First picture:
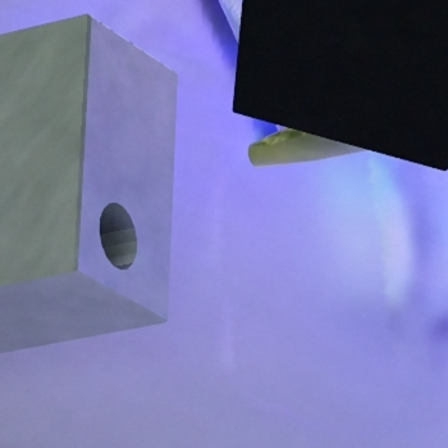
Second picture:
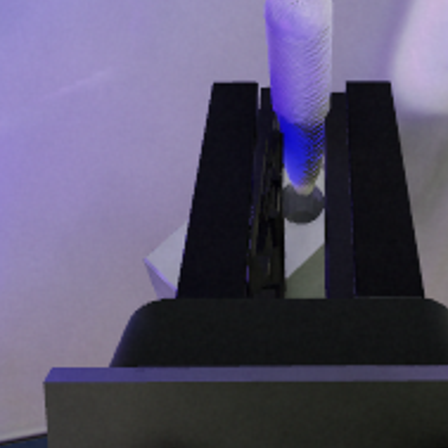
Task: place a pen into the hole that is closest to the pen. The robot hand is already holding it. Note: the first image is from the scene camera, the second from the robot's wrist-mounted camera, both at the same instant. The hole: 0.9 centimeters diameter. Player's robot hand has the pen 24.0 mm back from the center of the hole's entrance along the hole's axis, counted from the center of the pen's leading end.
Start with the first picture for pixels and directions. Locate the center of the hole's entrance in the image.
(118, 236)

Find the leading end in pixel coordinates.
(251, 156)

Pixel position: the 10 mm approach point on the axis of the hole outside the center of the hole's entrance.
(181, 223)

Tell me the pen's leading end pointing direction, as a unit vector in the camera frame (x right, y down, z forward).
[-0.83, 0.26, 0.49]

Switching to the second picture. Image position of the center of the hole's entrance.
(301, 202)

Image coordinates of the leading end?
(303, 187)

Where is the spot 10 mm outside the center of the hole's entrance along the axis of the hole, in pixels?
(301, 181)

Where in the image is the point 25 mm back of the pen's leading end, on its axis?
(302, 129)

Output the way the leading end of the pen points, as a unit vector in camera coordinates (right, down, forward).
[0.00, 0.34, 0.94]

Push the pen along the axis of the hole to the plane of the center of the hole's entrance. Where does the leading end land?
(303, 237)

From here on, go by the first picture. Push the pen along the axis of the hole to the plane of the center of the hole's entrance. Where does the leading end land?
(97, 188)

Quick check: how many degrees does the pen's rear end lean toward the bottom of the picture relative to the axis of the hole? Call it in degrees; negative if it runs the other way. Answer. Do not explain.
-3

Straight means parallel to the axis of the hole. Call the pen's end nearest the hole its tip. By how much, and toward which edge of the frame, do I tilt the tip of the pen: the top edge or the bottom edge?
3° toward the top edge

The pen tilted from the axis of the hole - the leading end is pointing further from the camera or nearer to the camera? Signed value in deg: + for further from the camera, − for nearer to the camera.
0

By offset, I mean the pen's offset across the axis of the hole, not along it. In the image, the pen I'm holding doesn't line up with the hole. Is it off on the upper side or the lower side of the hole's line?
upper

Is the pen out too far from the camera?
No

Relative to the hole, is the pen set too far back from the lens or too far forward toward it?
Too far forward toward the lens, 2.7 mm.

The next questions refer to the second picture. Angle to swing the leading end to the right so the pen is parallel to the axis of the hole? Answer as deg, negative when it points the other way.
-1
